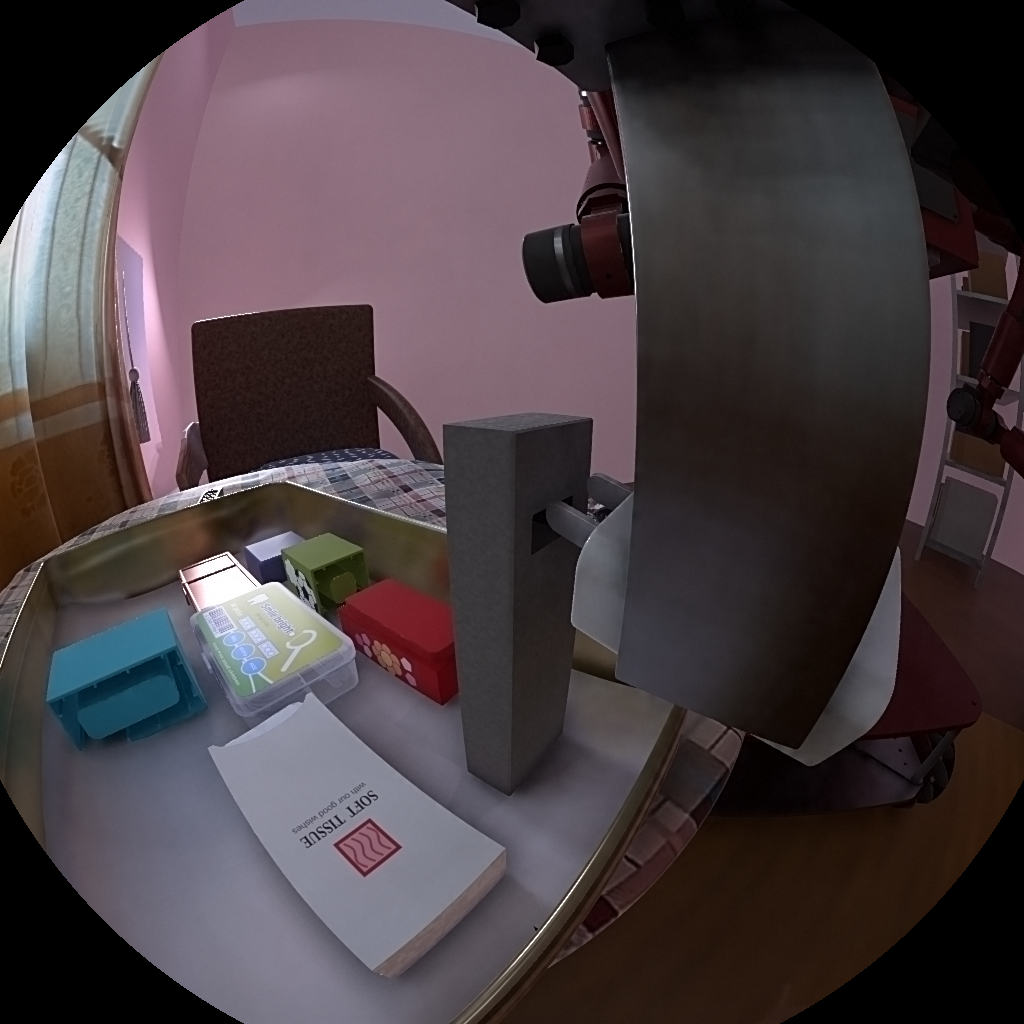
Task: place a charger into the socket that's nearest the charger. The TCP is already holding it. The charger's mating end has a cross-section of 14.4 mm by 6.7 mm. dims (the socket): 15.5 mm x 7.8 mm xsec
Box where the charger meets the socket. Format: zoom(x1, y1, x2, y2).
zoom(490, 380, 670, 560)
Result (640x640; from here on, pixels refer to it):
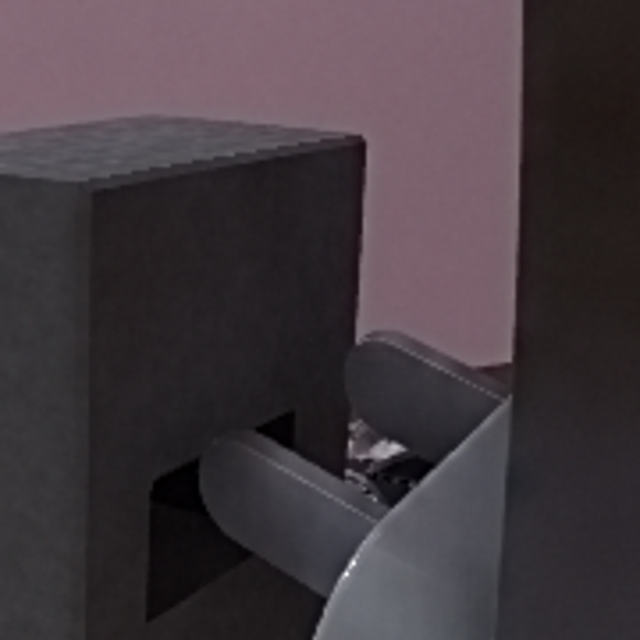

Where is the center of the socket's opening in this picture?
(225, 509)

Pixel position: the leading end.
(278, 411)

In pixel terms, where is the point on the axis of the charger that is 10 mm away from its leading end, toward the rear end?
(436, 488)

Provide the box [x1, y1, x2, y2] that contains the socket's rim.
[145, 408, 295, 624]

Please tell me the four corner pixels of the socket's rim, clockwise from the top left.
(150, 481), (295, 408), (287, 533), (145, 624)

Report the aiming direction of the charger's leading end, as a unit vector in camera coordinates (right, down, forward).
[-0.73, -0.41, 0.55]

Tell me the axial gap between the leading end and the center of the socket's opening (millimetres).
2.0

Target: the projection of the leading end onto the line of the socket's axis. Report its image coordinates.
(258, 518)

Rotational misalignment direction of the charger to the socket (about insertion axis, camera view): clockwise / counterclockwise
counterclockwise

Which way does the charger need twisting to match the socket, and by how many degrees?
Clockwise, 15.6°

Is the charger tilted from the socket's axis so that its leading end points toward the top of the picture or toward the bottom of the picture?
Up

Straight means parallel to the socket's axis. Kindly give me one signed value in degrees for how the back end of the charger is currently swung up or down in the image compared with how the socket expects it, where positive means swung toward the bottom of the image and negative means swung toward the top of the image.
+12.3°

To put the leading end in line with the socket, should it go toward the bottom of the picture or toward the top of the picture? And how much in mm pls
5.8 mm down

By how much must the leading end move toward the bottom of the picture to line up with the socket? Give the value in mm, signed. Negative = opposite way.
5.8

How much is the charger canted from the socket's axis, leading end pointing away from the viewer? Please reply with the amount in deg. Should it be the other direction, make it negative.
1.4
